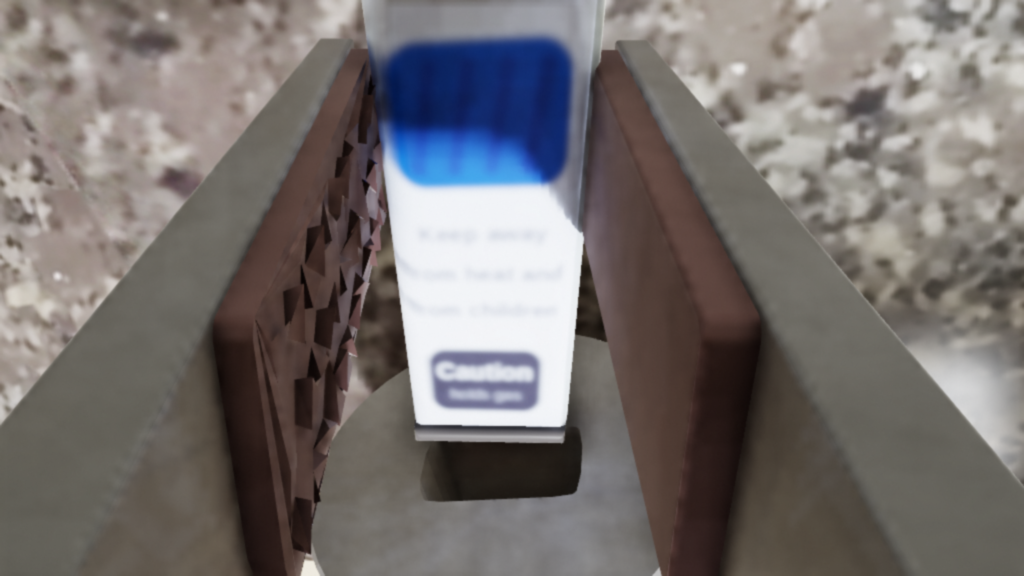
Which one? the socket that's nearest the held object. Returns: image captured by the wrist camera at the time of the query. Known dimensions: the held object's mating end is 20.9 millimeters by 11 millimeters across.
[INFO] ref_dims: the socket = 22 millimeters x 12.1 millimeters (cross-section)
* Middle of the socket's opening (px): [500, 463]
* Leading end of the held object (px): [490, 415]
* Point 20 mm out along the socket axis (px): [468, 354]
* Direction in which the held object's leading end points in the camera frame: [-0.03, 0.79, 0.62]
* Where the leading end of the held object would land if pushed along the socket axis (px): [496, 435]
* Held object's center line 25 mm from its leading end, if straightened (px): [447, 271]
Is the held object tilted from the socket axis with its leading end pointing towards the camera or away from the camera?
Away
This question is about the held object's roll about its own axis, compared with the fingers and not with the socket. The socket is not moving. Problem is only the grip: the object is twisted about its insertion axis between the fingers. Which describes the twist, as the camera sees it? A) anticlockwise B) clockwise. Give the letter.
B
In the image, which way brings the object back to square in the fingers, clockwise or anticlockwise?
anticlockwise
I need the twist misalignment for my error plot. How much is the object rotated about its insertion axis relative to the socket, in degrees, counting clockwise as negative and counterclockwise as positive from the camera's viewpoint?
6°
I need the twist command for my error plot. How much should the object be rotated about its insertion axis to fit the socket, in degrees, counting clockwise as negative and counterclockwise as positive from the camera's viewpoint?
-6°
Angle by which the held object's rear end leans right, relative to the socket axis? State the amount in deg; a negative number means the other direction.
12
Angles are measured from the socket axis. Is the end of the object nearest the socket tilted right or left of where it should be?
left
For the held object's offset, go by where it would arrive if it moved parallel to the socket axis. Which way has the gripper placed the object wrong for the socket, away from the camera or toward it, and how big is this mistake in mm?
Away from the camera, 5.1 mm.
